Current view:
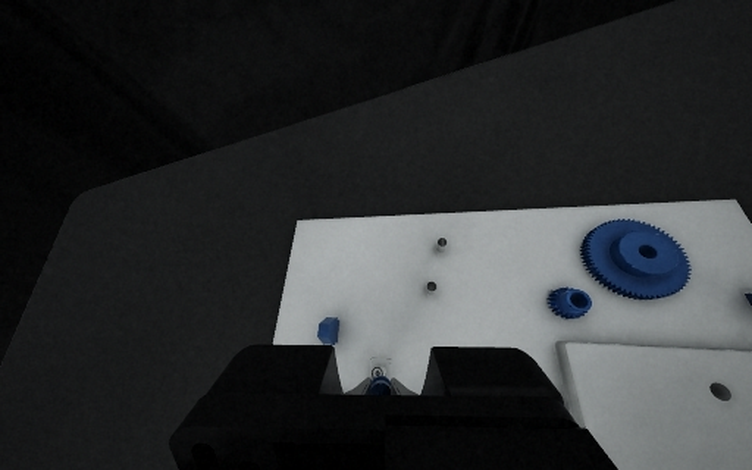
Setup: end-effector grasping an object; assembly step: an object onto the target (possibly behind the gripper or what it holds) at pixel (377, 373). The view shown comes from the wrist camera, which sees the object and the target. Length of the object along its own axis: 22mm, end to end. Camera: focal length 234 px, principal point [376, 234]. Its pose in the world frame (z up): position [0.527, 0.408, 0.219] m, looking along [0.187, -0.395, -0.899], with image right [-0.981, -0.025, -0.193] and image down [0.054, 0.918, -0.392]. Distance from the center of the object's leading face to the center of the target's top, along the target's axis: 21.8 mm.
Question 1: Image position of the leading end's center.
[381, 388]
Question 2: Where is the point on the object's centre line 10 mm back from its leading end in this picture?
[380, 393]
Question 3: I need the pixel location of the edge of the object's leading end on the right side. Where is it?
[392, 387]
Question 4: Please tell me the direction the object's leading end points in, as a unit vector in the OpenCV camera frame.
[0.03, 0.31, 0.95]
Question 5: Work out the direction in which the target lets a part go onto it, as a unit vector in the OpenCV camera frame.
[0.19, 0.39, 0.90]
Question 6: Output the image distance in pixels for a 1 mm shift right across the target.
1.3
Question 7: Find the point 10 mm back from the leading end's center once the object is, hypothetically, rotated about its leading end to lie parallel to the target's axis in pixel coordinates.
[378, 391]
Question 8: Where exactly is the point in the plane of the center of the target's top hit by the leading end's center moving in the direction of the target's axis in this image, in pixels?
[386, 382]
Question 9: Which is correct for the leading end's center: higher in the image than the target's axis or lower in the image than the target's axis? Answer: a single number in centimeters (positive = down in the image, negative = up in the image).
0.52
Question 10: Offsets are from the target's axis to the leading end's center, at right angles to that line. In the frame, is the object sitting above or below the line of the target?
Below
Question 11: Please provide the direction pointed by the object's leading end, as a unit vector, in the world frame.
[0.17, -0.09, -0.98]
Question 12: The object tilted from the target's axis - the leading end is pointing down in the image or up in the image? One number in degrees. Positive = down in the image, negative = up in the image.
-5.3
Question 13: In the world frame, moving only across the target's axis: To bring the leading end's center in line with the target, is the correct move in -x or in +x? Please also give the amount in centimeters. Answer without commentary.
+x, 0.68 cm
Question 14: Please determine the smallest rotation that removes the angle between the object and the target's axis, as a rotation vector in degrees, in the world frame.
[5, 10, 0]
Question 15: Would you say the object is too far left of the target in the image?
No
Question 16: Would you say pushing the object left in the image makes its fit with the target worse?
No
